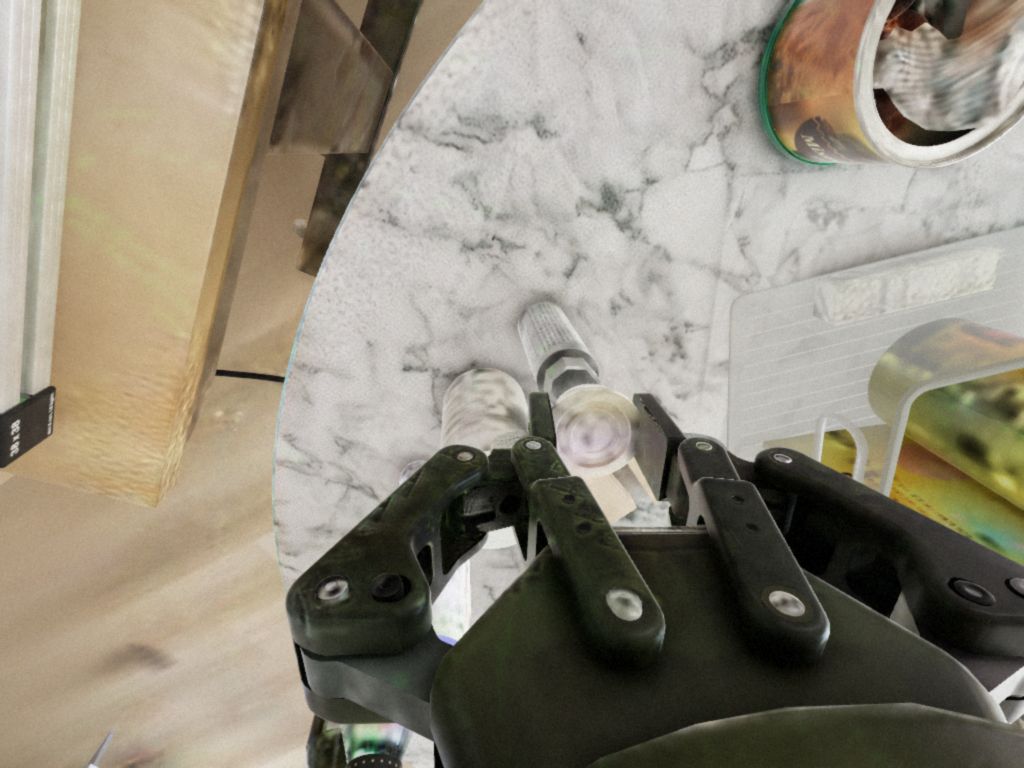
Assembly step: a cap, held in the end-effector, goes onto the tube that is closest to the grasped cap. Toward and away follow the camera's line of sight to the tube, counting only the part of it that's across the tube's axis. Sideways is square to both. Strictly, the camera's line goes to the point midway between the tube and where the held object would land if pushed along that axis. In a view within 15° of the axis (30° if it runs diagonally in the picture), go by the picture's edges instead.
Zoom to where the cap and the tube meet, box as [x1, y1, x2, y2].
[500, 330, 660, 490]
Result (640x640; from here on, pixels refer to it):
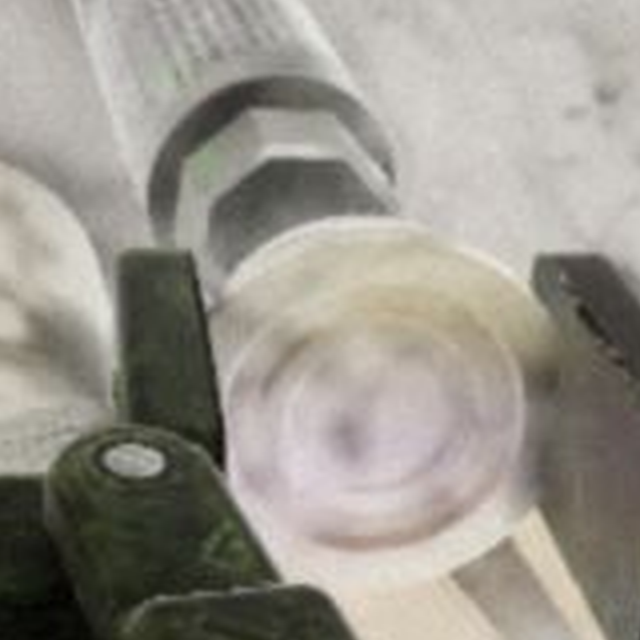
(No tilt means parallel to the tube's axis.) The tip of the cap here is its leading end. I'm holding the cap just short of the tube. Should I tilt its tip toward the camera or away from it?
Toward the camera.
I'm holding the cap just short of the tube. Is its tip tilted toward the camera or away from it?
Away from the camera.
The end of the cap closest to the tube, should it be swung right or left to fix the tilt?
It should be swung left.
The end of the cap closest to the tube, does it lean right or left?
It leans right.
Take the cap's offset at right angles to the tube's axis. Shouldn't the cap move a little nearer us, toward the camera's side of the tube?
No
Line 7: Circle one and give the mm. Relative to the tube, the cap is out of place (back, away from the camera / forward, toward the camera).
Forward, toward the camera, 1.7 mm
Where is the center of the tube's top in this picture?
(294, 239)
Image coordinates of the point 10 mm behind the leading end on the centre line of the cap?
(367, 405)
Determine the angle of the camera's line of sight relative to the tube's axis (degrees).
31
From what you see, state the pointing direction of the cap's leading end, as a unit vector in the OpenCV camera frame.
[0.02, -0.39, 0.92]
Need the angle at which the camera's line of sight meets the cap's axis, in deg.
29
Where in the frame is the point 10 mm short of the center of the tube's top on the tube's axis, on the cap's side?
(316, 284)
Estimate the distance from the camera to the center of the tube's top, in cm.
19.6 cm
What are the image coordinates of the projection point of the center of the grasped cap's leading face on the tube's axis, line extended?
(357, 367)
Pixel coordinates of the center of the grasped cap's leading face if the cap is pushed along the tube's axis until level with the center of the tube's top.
(289, 226)
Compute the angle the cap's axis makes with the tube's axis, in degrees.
8
